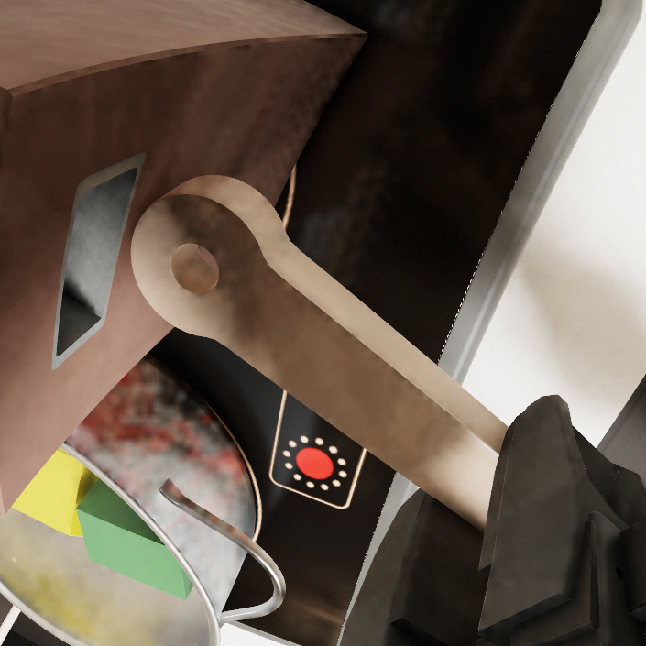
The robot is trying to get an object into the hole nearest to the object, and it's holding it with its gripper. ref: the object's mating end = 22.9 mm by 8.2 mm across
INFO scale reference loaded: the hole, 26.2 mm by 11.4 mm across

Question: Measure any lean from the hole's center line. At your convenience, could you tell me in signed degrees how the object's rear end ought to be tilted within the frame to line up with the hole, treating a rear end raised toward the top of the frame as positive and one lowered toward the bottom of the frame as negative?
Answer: +6°
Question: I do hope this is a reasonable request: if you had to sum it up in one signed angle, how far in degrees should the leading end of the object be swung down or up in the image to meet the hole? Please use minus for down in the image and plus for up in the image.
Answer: -6°
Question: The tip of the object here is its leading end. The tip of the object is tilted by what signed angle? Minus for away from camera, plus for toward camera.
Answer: +10°
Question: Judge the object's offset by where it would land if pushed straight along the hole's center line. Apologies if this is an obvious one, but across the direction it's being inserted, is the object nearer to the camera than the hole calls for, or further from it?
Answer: further
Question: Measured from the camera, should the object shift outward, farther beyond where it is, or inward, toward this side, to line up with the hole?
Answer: Inward
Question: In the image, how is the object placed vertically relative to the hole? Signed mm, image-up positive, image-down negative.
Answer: +10 mm
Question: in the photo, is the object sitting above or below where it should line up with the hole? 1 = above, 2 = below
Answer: 1
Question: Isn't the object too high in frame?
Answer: Yes
